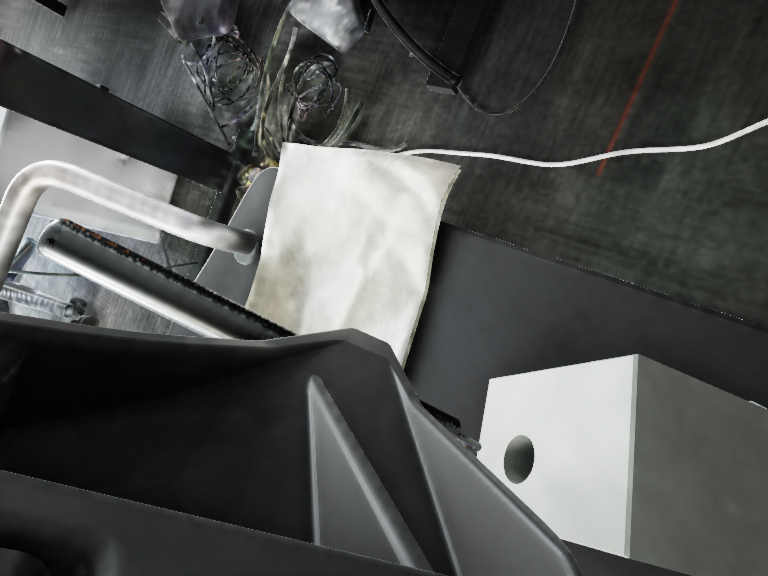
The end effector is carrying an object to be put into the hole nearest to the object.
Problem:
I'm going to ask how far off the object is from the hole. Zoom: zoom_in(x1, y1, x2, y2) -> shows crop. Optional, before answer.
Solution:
zoom_in(450, 390, 590, 530)
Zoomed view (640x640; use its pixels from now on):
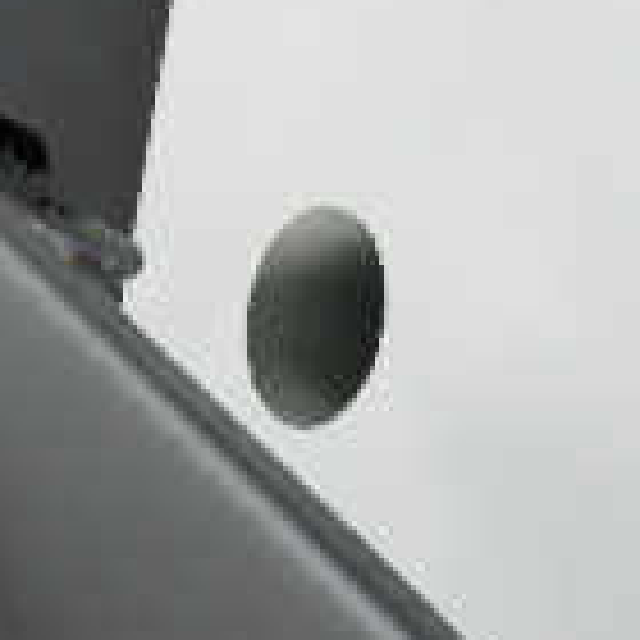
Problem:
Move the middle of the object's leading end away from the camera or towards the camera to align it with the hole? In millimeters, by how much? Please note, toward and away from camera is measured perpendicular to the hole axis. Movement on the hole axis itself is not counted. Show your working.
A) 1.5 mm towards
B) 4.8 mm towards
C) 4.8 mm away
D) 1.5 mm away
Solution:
Leading end at (139, 267), hole at (312, 314)
Gap along the axis ≈ 12.6 mm
Pushed straight in, it lands at (327, 327)
Its miss has a component of 17.2 px towards the camera
Scale that way ≈ 11.3 px/mm
Offset = 17.2 / 11.3 = 1.5 mm
Answer: D
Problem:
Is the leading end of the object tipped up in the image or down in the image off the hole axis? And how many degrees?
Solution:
Down, 8 degrees
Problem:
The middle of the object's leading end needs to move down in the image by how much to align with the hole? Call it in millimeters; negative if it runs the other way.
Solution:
-0.4
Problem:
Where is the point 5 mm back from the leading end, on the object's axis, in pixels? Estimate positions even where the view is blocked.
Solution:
(66, 230)
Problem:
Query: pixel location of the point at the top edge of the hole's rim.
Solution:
(336, 205)
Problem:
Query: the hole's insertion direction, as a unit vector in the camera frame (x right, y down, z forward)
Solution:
[0.89, 0.36, 0.27]
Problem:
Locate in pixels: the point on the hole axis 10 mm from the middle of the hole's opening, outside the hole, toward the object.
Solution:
(166, 267)
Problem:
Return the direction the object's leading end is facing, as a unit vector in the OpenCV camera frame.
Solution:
[0.85, 0.48, 0.24]
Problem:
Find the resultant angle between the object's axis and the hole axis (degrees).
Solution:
8 degrees
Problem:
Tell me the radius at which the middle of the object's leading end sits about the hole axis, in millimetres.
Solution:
1.6 mm
